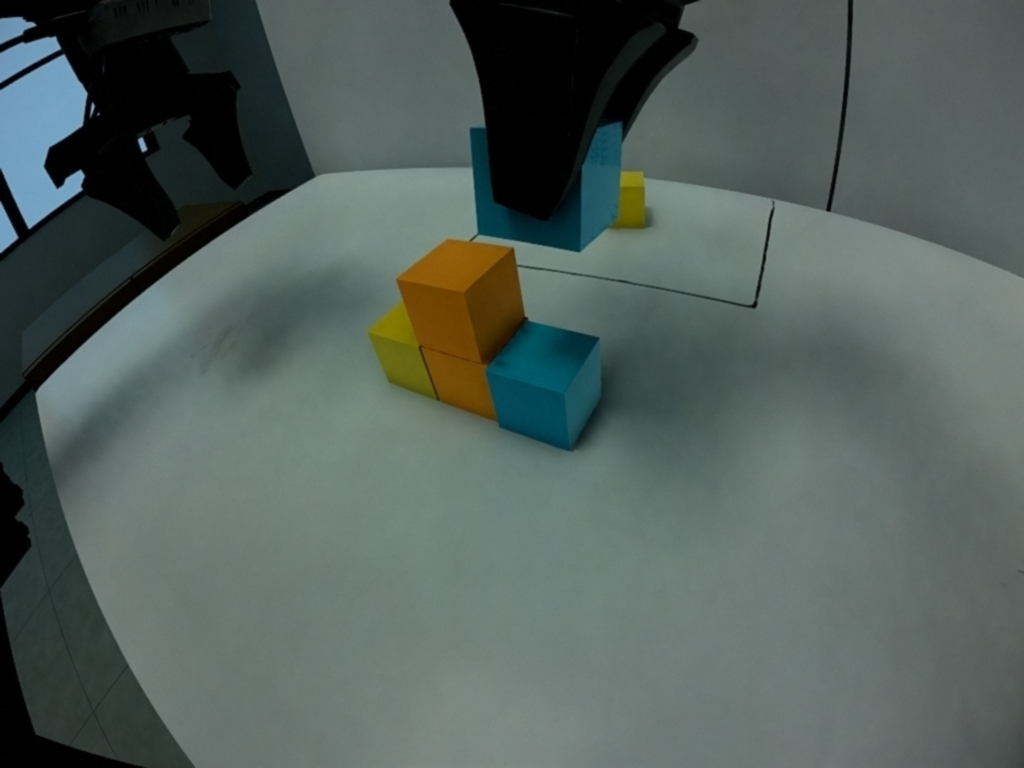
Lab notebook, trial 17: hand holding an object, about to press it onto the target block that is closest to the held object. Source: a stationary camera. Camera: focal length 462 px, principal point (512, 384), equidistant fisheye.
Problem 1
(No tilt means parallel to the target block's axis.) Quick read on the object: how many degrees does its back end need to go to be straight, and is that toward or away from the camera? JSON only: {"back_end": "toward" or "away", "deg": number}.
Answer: {"back_end": "toward", "deg": 4}
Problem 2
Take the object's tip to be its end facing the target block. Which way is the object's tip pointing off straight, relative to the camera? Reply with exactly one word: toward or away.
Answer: toward
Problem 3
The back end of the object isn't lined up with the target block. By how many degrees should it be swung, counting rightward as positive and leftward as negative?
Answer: -6°
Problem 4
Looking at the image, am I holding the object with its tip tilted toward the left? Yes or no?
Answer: Yes
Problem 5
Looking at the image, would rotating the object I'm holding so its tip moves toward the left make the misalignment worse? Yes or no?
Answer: Yes
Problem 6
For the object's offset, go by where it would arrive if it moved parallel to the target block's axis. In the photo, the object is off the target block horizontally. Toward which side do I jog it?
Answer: The left side
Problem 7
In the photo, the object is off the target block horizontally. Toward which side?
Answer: The right side
